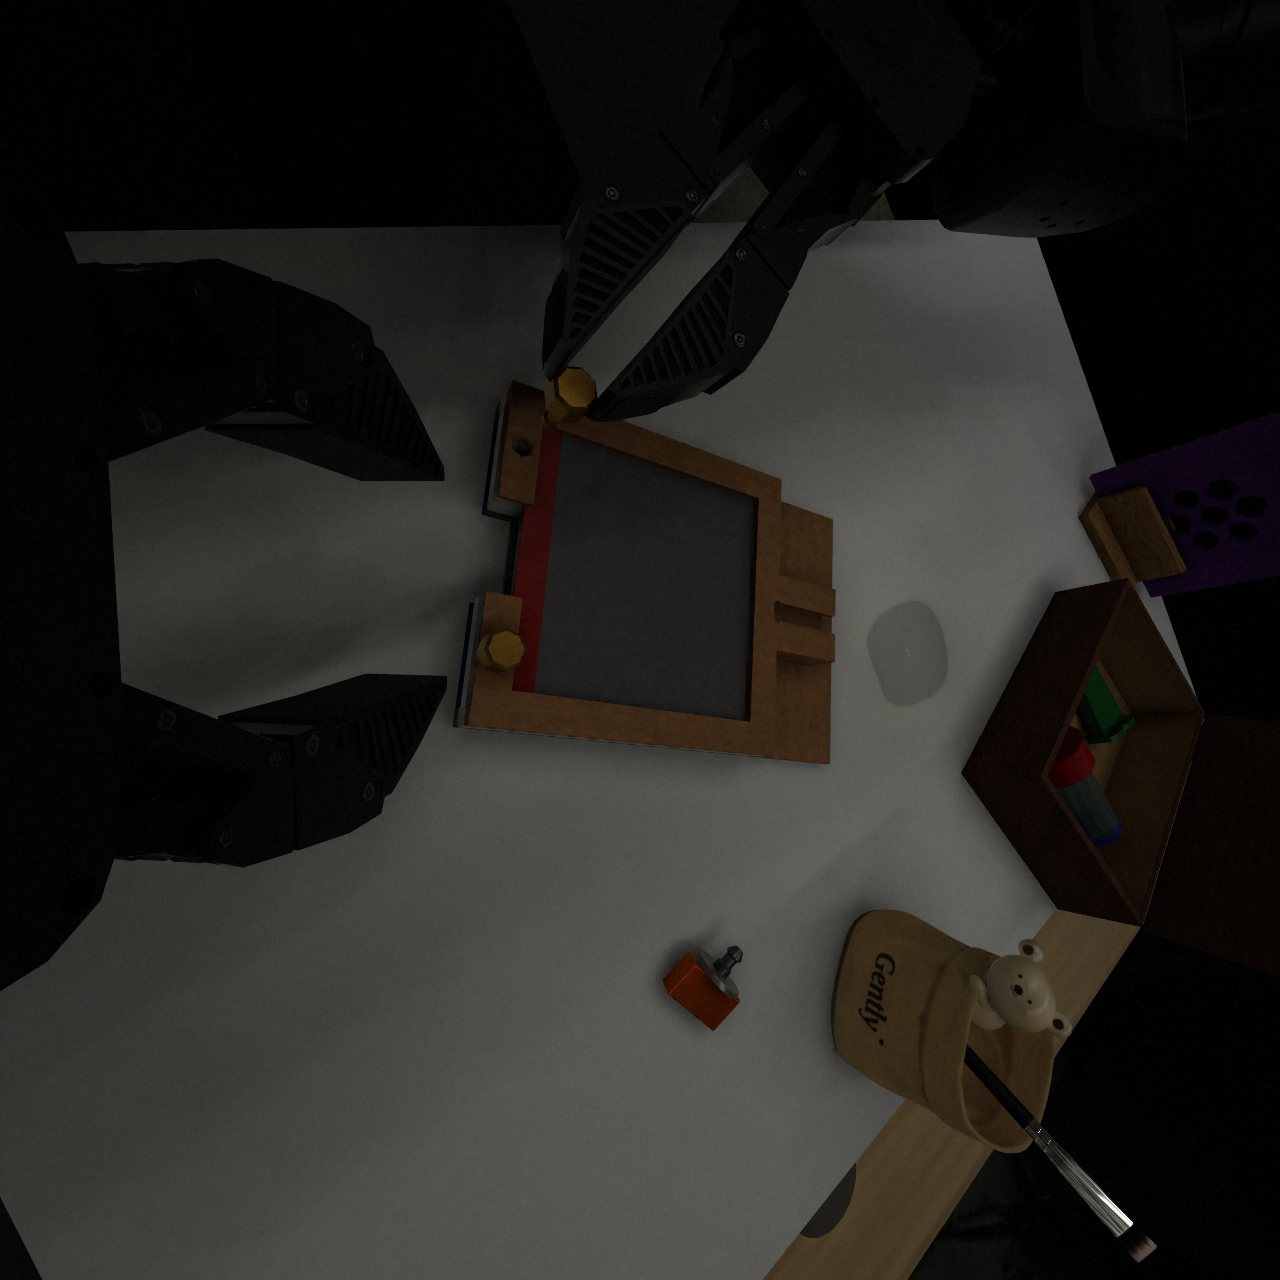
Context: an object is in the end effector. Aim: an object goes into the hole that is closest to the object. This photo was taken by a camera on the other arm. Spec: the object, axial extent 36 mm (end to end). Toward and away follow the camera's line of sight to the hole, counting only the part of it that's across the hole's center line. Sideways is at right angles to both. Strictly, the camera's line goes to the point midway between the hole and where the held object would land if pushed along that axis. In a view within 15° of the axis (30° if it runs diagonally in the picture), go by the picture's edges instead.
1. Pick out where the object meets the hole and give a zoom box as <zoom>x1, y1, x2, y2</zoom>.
<zoom>480, 360, 610, 490</zoom>
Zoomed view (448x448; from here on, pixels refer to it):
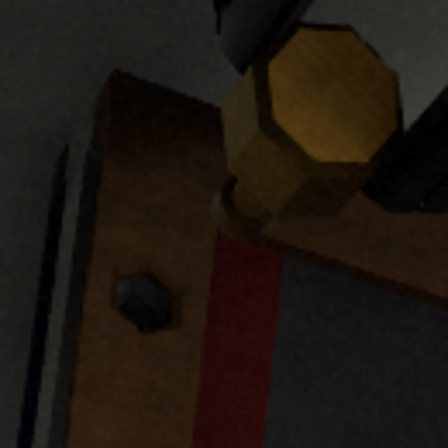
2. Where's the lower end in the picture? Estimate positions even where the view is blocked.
(228, 225)
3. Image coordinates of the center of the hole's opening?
(147, 296)
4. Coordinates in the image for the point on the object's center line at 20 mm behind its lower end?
(282, 159)
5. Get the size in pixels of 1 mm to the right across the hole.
8.8
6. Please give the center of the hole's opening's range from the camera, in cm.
27.6 cm
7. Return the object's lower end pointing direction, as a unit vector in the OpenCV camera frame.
[-0.41, 0.03, 0.91]
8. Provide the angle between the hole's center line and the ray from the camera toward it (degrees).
31.4°
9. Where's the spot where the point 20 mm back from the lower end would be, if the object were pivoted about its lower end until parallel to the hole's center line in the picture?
(297, 140)
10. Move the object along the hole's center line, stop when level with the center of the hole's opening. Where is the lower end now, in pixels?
(161, 306)
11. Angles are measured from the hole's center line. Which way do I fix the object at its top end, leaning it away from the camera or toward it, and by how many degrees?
Away from the camera, 8.3°
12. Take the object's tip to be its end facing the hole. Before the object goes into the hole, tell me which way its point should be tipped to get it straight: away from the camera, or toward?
Toward
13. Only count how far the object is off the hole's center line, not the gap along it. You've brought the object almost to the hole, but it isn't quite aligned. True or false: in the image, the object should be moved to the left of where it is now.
True
